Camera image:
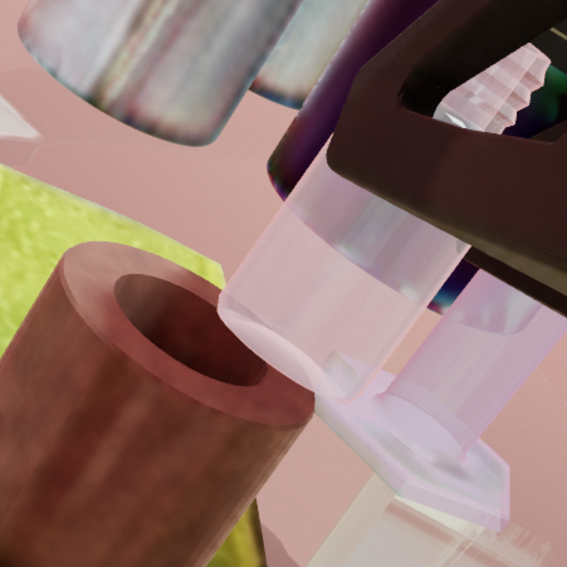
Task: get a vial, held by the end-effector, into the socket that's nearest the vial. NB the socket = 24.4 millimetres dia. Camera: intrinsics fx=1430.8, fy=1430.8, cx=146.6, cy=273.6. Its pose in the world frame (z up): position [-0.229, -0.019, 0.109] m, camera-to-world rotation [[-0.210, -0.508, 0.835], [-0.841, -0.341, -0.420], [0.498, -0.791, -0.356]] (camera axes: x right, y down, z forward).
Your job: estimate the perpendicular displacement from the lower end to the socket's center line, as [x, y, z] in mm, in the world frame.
[6.0, 10.7, 0.0]
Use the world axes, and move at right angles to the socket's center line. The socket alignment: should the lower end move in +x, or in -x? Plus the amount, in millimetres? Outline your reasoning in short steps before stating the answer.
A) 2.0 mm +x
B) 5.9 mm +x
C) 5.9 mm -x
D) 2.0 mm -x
Move right ≈ -12.2 mm, along [-0.52, -0.85, 0.00]
Move away from the camera ≈ -0.5 mm, along [0.85, -0.52, 0.00]
x: -12.2 × -0.52 + -0.5 × 0.85 = 5.9 mm
Answer: B
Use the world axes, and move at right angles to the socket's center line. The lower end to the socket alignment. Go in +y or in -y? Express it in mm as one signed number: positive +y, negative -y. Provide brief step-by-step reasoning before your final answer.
Move right ≈ -12.2 mm, along [-0.52, -0.85, 0.00]
Move away from the camera ≈ -0.5 mm, along [0.85, -0.52, 0.00]
y: -12.2 × -0.85 + -0.5 × -0.52 = 10.6 mm
Answer: 10.6
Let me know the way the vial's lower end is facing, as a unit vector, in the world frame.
[-0.15, 0.12, -0.98]
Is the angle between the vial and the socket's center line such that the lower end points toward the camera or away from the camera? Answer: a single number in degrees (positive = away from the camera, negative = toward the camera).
-11
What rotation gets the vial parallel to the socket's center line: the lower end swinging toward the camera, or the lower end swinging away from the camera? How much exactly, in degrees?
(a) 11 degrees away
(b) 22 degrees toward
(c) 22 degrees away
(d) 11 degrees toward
a
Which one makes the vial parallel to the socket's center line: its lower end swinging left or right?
right
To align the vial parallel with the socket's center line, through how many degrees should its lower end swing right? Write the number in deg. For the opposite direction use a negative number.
2
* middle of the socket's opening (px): (191, 328)
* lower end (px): (280, 357)
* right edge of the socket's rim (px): (266, 378)
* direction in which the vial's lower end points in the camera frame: [-0.56, 0.81, 0.18]
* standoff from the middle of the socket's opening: 3.5 mm
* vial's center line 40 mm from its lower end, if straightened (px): (449, 112)
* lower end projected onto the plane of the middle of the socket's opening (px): (266, 377)
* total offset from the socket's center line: 12.3 mm
